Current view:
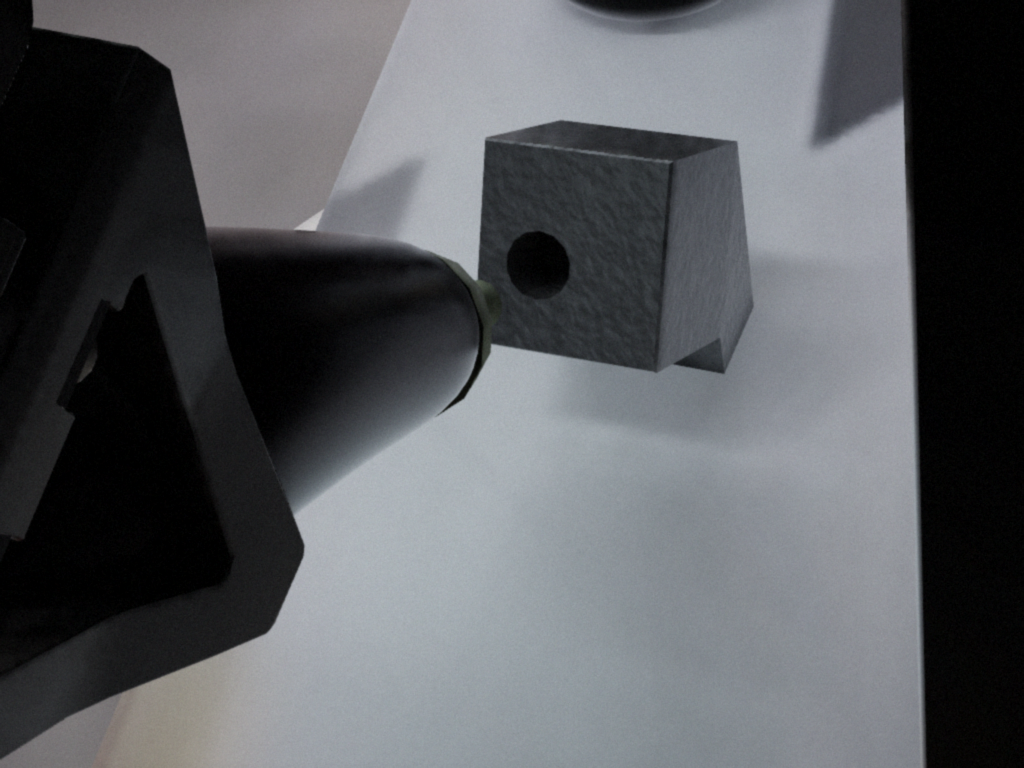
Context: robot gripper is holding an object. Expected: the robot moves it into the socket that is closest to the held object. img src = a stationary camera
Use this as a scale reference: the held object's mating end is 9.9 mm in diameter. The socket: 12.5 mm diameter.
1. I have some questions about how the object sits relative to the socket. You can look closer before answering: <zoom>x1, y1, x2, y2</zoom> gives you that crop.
<zoom>310, 160, 590, 440</zoom>
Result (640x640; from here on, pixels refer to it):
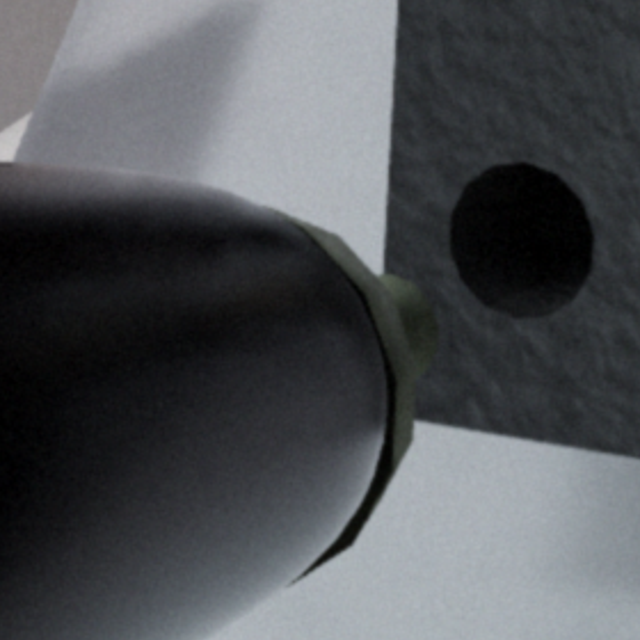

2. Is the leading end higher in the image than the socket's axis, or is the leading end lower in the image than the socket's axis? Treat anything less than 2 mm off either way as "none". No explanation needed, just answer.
Lower

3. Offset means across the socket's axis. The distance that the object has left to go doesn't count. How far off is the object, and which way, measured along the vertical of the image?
3 mm toward the bottom

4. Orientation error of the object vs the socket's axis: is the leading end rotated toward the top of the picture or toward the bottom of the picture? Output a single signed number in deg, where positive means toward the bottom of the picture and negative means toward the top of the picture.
-0.7

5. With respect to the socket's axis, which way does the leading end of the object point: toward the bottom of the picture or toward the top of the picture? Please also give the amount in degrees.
Up, 0.7°

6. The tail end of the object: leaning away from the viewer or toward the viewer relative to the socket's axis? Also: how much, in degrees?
Away, 1.2°

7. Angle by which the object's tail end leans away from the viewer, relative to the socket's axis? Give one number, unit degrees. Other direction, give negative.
1.2
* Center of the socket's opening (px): x=520, y=241
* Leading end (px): x=388, y=329
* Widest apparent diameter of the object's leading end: 113 px
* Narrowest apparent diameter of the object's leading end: 97 px
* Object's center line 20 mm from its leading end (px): x=256, y=385
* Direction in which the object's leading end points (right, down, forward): [0.45, -0.23, 0.87]
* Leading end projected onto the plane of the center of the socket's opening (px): x=520, y=277
